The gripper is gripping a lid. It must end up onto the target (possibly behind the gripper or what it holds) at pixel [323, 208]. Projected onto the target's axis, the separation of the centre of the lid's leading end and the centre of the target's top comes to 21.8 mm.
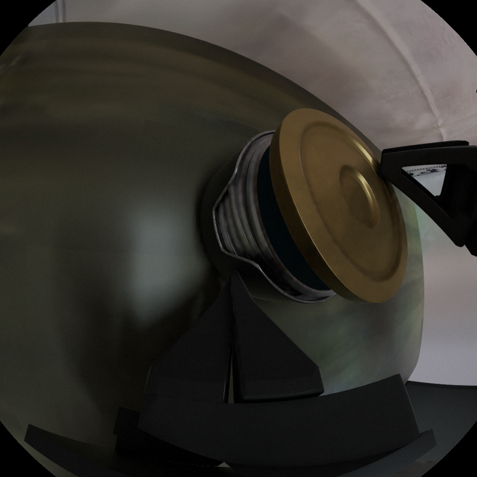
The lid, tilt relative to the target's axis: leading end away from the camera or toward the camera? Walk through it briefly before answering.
If it were straight, the lid would be seen about 65° from end-on
It's seen about 62° from end-on
Its rear end leans 65 - 62 = 3° toward the camera, so its leading end points away from the camera
So: Away
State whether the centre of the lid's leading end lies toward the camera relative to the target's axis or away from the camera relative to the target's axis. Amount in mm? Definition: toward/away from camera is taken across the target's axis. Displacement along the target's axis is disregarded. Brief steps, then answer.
Leading end at [352, 199], target at [323, 208]
Gap along the axis ≈ 21.8 mm
Pushed straight on, it lands at [322, 209]
Its miss has a component of 0.9 px toward the camera
Scale that way ≈ 0.88 px/mm
Offset = 0.9 / 0.88 = 1.0 mm
So: Toward, 1.0 mm
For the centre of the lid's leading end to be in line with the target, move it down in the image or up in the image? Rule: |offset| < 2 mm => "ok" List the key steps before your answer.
Leading end at [352, 199], target at [323, 208]
Gap along the axis ≈ 21.8 mm
Pushed straight on, it lands at [322, 209]
Its miss has a component of 1.3 px down in the image
Scale that way ≈ 1.63 px/mm
Offset = 1.3 / 1.63 = 0.8 mm
So: ok
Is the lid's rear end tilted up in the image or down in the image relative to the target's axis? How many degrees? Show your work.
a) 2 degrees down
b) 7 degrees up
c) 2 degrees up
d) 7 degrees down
Leading end at [352, 199]
10 mm back along its center line: [366, 192]
If it were straight, that would be at [367, 194]
The difference has a component of 2.4 px up in the image
At about 1.93 px/mm, that's 2.4 / 1.93 = 1.2 mm
Its rear end leans asin(1.2 / 10) = 7° that way, so its leading end points down in the image
So: b
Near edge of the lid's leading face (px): [284, 224]
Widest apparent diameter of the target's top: 171 px
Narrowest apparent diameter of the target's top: 102 px
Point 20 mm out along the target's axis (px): [350, 198]
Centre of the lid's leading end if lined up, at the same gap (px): [352, 197]
